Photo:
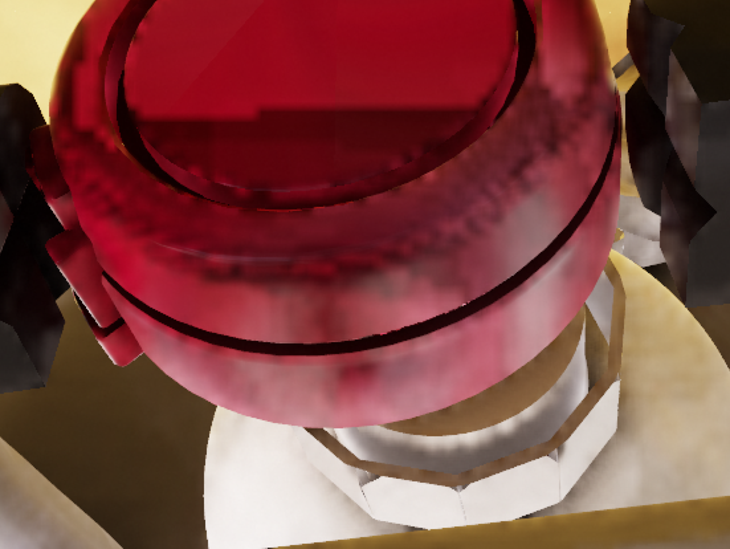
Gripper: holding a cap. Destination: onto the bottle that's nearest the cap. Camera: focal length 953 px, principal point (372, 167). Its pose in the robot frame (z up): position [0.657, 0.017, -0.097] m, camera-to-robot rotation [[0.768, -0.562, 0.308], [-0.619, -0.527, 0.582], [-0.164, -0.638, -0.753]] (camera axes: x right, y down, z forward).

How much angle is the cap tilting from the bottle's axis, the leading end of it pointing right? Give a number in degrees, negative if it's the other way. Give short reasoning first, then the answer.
Leading end at (343, 195)
10 mm back along its center line: (322, 116)
If it were straight, that would be at (319, 116)
The difference has a component of 2.3 px right
At about 12.84 px/mm, that's 2.3 / 12.84 = 0.2 mm
Its tail end leans asin(0.2 / 10) = 1° that way, so its leading end points left
Final answer: -1

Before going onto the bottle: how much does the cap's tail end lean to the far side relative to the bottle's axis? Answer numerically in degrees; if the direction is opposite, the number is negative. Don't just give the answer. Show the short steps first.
Leading end at (343, 195)
10 mm back along its center line: (322, 116)
If it were straight, that would be at (319, 116)
The difference has a component of 0.6 px to the near side
At about 9.13 px/mm, that's 0.6 / 9.13 = 0.1 mm
Its tail end leans asin(0.1 / 10) = 1° that way, so its leading end points to the far side
Final answer: -1

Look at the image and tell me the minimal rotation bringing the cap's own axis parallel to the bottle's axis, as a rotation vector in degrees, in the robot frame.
[-1, -1, 0]

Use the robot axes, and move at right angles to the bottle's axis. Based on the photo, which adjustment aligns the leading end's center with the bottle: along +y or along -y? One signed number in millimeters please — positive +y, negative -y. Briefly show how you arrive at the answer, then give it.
Move right ≈ 6.4 mm, along [0.88, -0.47, 0.00]
Move to the far side ≈ 3.8 mm, along [0.47, 0.88, 0.00]
y: 6.4 × -0.47 + 3.8 × 0.88 = 0.3 mm
Final answer: 0.3

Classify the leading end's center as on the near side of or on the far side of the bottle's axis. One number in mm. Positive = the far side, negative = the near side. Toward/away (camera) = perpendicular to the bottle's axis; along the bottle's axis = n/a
-3.8

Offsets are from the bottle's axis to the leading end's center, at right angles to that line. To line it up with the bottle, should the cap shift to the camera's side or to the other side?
the other side

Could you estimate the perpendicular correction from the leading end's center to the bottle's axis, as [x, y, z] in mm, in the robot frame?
[7.5, 0.4, 0.0]

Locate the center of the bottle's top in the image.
(439, 301)

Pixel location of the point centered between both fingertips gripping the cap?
(336, 102)

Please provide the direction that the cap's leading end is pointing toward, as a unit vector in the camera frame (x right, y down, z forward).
[0.15, 0.64, 0.76]

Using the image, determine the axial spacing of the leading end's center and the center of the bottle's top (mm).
26.0

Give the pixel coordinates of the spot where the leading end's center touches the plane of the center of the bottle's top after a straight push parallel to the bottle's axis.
(389, 345)

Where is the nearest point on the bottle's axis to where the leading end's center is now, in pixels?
(406, 145)
